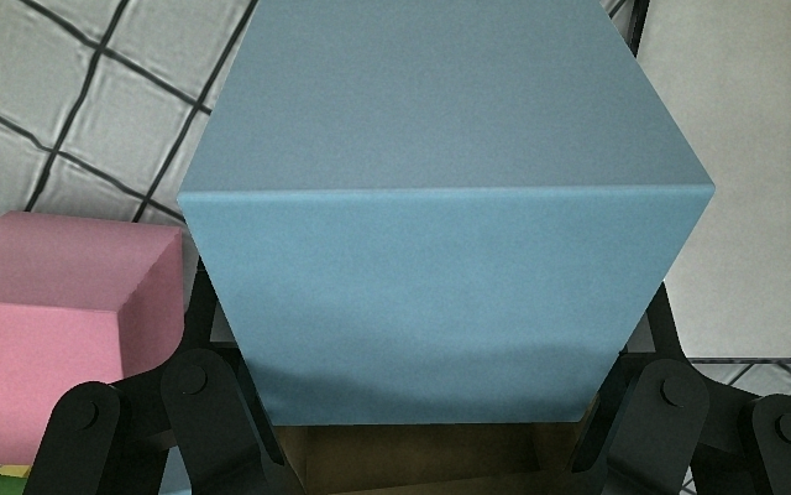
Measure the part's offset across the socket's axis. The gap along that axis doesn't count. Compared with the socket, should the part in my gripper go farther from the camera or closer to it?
It should go closer to the camera.
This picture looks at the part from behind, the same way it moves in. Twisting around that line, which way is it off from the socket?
Clockwise.
